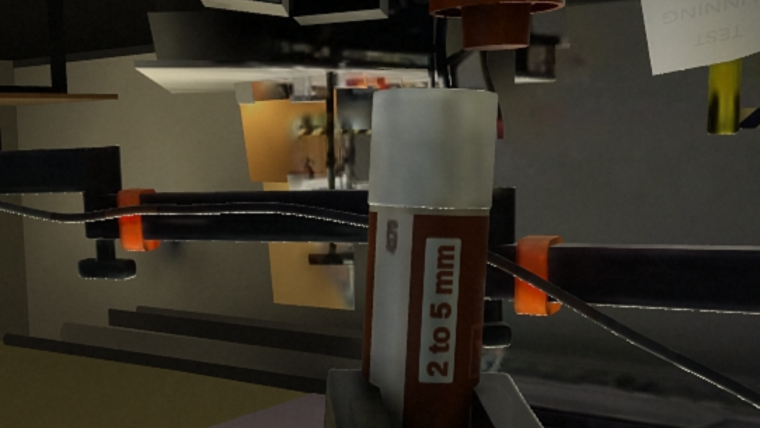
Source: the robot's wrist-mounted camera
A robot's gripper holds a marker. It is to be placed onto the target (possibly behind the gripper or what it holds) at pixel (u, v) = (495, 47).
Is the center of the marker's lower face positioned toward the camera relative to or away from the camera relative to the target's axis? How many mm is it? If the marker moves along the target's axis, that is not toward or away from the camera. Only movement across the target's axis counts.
Hard to tell from this view: somewhere between 6.0 mm toward and 5.0 mm away. A closer look or another angle would help.
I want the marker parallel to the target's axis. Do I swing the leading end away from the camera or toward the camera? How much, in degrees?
2° toward
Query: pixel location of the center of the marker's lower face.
(435, 92)
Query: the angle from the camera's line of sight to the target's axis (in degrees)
86
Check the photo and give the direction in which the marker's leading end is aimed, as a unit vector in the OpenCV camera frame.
[0.03, -0.99, -0.12]
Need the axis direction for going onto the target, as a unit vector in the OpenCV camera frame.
[-0.04, -0.99, -0.14]
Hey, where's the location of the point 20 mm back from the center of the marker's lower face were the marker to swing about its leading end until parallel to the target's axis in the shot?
(435, 229)
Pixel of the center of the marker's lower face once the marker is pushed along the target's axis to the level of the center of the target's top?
(434, 50)
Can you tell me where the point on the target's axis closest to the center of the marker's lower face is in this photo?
(495, 89)
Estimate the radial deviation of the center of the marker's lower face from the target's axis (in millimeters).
8.5
